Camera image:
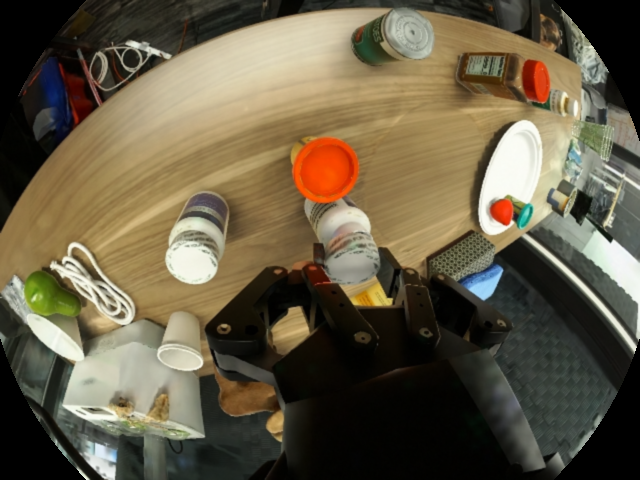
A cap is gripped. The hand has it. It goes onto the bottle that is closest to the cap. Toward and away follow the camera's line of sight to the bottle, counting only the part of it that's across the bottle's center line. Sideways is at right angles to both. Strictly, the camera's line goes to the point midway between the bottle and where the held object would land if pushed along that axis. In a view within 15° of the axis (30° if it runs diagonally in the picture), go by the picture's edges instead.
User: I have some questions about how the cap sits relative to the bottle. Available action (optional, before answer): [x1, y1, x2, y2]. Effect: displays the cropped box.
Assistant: [280, 180, 390, 290]
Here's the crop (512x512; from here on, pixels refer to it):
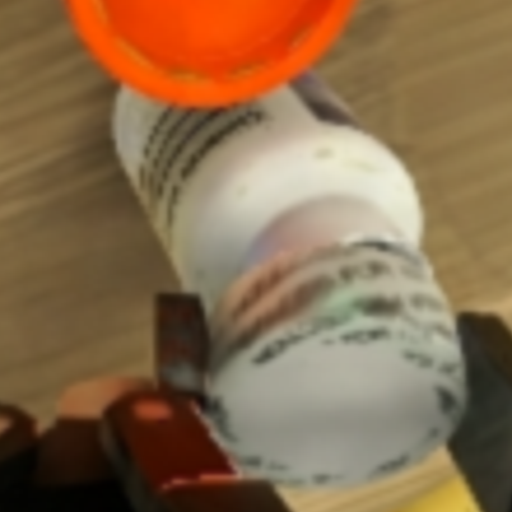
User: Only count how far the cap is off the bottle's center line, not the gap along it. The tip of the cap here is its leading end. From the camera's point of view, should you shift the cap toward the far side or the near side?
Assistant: The far side
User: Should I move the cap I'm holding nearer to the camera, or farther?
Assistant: I should move it farther.
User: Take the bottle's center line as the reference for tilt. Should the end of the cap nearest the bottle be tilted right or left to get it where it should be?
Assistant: left
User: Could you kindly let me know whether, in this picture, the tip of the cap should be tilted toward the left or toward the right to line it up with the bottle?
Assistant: The tip should be tilted toward the left.
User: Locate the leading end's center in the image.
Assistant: [328, 332]
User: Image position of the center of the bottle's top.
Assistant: [350, 315]
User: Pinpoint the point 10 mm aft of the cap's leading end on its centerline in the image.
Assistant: [334, 379]
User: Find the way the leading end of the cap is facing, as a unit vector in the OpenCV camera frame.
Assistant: [0.00, -0.67, 0.74]
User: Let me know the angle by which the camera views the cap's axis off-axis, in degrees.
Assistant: 46
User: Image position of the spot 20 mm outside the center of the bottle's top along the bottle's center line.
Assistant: [401, 389]
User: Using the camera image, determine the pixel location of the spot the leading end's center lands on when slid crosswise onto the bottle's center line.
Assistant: [367, 339]
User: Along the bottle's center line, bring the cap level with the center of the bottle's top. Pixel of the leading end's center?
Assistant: [312, 307]
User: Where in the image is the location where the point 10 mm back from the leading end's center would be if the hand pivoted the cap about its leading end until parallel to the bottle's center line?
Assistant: [352, 370]
